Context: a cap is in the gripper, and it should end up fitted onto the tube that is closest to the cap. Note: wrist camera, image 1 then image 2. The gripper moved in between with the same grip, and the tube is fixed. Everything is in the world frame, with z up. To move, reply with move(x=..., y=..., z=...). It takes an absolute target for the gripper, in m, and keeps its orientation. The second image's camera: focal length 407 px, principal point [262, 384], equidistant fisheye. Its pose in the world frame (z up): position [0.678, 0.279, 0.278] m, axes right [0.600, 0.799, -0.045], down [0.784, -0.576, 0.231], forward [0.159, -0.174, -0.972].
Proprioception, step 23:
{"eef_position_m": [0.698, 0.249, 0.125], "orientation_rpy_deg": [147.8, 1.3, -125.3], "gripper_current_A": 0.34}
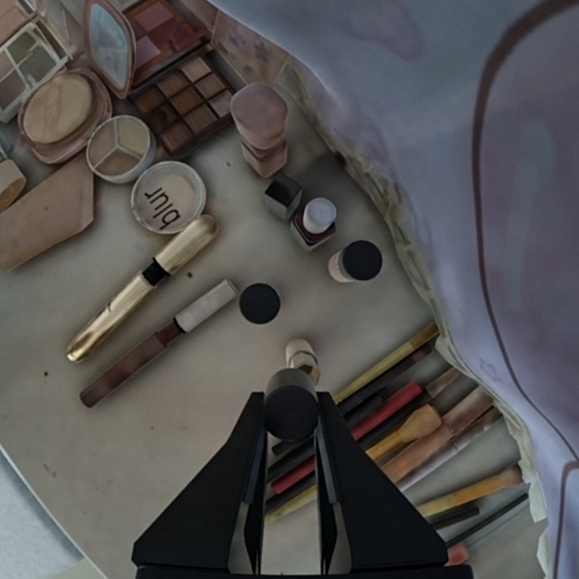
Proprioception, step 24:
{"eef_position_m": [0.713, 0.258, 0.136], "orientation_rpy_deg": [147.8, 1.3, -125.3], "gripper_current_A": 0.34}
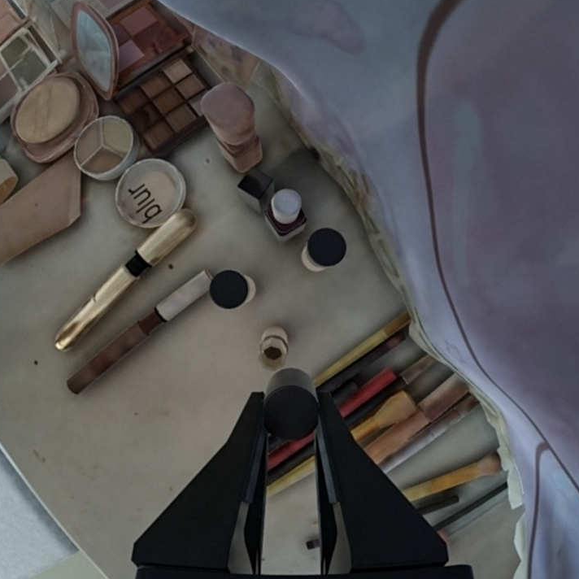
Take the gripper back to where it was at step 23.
move(x=0.698, y=0.249, z=0.125)

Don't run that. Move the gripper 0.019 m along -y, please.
move(x=0.713, y=0.239, z=0.136)

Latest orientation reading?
[147.8, 1.3, -125.3]
